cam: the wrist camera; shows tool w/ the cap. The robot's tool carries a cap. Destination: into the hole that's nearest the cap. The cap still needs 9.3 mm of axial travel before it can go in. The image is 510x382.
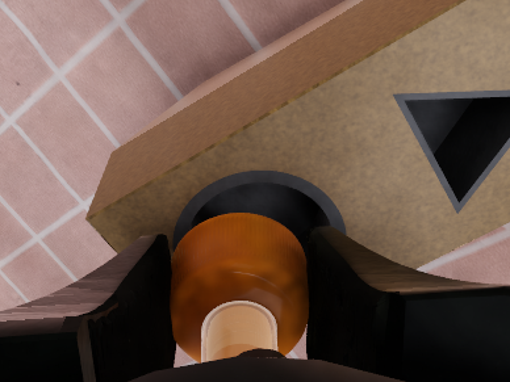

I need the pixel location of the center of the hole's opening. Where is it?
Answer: (260, 247)
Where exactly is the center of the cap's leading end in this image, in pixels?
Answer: (239, 268)
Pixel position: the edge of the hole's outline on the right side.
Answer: (333, 244)
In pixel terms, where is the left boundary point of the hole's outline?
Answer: (186, 249)
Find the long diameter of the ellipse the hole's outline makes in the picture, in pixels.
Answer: 148 px
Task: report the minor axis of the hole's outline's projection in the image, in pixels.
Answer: 121 px
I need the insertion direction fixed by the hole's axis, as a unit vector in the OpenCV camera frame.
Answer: [-0.08, -0.50, 0.87]
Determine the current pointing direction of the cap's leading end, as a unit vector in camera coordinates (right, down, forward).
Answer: [-0.08, -0.46, 0.89]
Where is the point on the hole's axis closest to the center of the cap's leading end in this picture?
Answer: (261, 268)
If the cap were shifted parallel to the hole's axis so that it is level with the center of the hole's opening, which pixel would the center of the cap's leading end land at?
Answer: (239, 246)
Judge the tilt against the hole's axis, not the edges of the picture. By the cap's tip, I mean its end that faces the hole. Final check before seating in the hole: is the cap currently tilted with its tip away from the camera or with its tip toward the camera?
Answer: It is tilted with its tip 3° away from the camera.
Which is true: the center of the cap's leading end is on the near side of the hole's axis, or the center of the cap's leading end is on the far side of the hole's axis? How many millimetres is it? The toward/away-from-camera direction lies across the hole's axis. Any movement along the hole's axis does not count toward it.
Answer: Near side, 0.2 mm
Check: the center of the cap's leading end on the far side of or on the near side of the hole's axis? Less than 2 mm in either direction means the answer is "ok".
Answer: ok
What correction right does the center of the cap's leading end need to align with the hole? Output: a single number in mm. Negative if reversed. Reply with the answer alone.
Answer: 5.4
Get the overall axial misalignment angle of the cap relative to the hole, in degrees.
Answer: 3 deg
